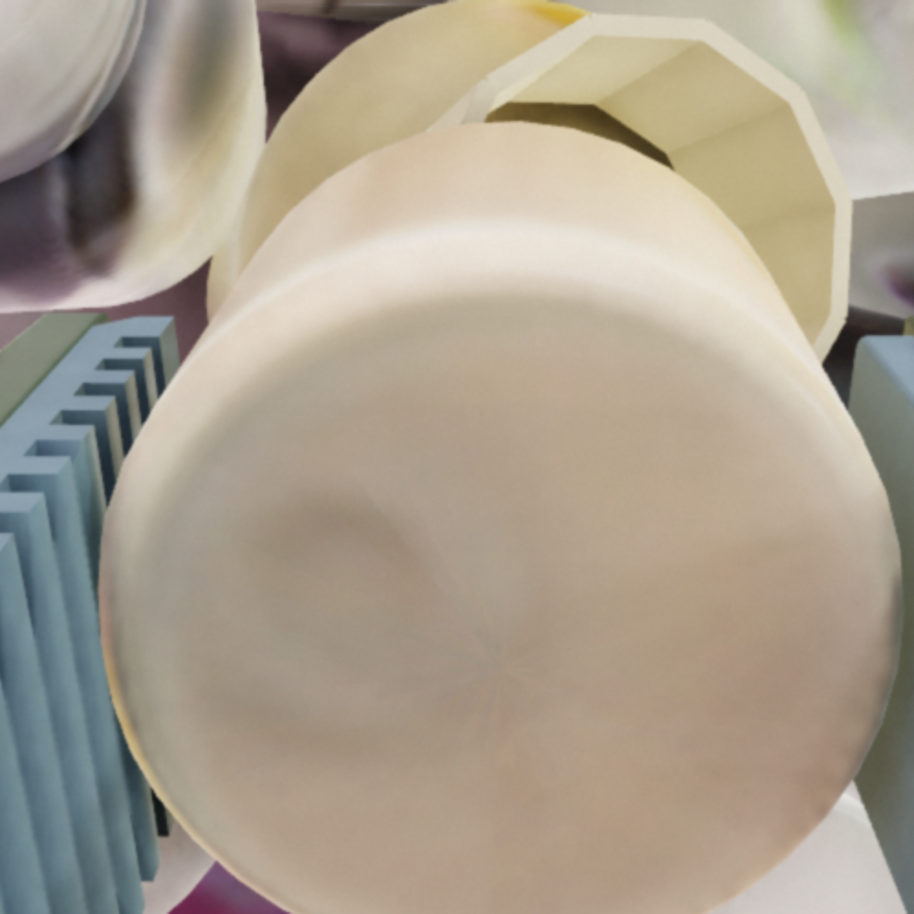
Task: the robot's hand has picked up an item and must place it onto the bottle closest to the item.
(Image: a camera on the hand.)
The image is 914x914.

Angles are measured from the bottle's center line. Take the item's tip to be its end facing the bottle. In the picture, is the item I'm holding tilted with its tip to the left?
No
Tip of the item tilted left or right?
Right
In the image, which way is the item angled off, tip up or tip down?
Tip up
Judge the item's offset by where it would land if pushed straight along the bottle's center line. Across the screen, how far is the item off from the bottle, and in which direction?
12.9 mm to the left
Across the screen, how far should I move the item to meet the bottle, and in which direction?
12.9 mm to the right
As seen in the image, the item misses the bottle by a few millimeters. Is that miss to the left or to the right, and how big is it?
To the left, 12.9 mm
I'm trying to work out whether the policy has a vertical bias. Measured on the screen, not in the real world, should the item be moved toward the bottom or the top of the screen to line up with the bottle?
Top
